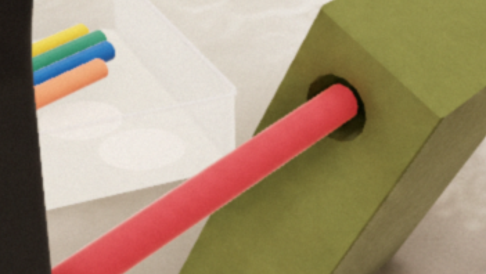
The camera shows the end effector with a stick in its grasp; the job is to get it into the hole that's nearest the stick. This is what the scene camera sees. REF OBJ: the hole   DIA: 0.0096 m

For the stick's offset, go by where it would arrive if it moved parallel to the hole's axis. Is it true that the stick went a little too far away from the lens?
No

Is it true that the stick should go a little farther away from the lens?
Yes

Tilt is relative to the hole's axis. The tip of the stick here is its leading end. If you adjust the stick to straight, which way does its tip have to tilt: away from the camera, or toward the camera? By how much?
Away from the camera, 10 degrees
